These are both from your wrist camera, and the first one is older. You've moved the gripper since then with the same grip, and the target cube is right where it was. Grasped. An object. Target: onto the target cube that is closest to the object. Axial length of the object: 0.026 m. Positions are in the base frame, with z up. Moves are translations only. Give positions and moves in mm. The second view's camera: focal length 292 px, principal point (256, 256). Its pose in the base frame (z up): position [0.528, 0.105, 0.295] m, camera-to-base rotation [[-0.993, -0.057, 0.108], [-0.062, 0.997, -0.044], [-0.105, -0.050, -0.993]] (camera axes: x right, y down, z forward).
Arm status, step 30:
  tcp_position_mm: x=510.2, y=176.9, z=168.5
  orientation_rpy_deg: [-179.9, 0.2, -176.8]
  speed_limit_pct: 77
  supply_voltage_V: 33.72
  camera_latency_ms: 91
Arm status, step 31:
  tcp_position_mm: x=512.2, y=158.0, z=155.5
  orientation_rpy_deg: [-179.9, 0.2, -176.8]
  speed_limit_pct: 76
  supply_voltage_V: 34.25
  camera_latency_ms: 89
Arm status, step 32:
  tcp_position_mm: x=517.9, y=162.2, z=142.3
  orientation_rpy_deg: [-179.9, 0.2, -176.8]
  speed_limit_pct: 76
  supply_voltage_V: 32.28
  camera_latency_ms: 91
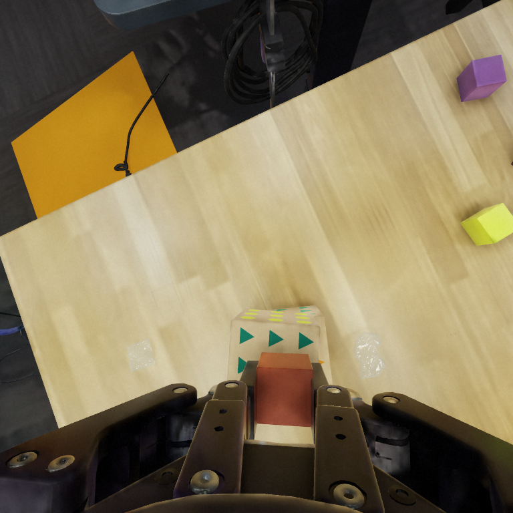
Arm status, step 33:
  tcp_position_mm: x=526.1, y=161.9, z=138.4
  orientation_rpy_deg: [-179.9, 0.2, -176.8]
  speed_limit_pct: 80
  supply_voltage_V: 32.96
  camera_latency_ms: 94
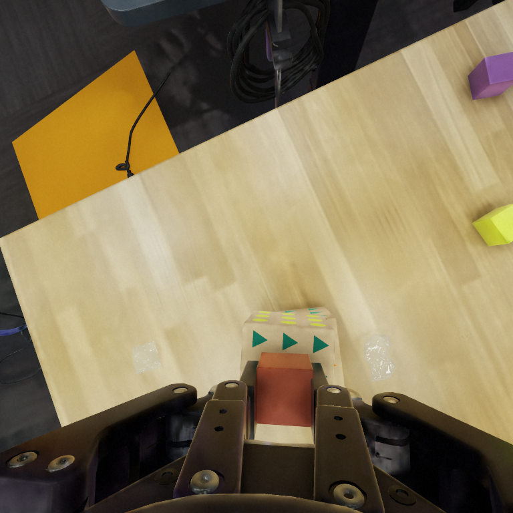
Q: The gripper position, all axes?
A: x=526.1, y=161.9, z=138.4
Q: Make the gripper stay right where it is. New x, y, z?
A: x=526.1, y=161.9, z=138.4
